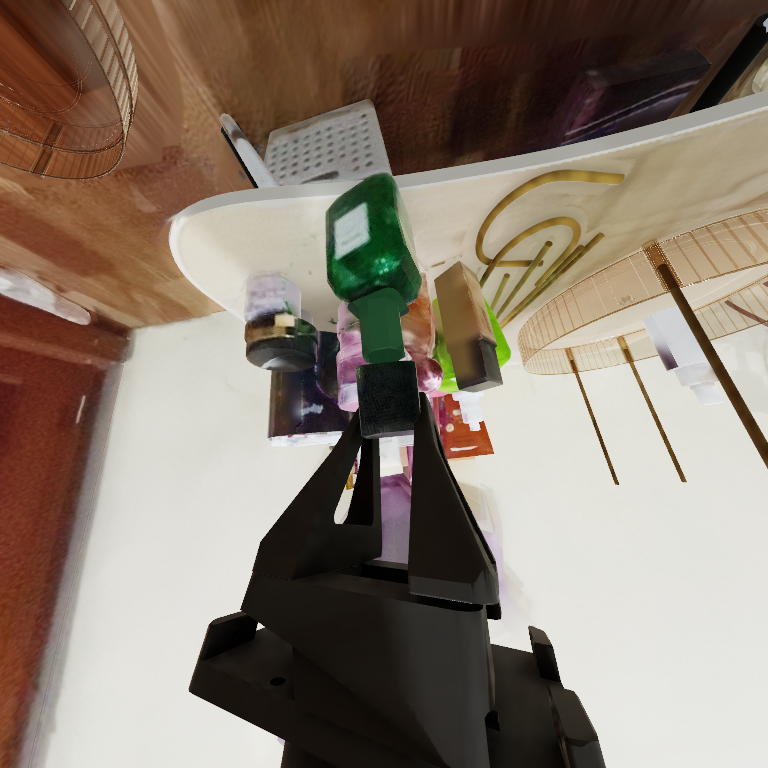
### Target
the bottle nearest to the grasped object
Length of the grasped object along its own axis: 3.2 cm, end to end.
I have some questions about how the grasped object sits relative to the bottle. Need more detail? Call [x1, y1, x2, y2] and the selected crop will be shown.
[310, 320, 450, 460]
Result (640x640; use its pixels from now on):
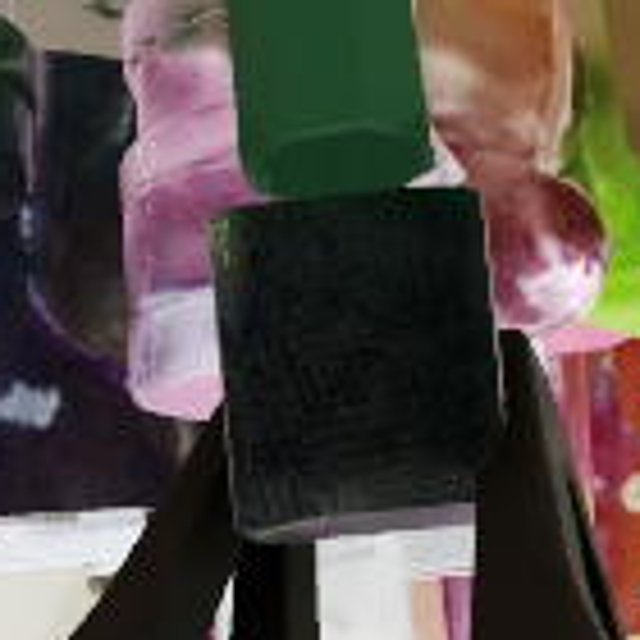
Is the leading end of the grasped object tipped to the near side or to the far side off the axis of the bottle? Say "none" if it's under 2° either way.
none
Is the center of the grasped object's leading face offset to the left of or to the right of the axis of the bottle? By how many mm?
0.0 mm
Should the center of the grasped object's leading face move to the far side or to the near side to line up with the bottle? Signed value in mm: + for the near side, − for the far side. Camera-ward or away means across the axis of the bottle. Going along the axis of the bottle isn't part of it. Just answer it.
-0.1
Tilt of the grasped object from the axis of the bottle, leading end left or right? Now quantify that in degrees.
1° right
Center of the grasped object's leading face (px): [349, 242]
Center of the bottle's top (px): [340, 168]
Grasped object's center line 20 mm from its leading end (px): [365, 412]
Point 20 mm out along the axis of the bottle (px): [358, 330]
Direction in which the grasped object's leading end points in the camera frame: [-0.09, -0.95, 0.30]
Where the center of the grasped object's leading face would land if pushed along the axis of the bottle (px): [340, 167]
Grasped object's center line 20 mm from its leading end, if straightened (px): [368, 413]
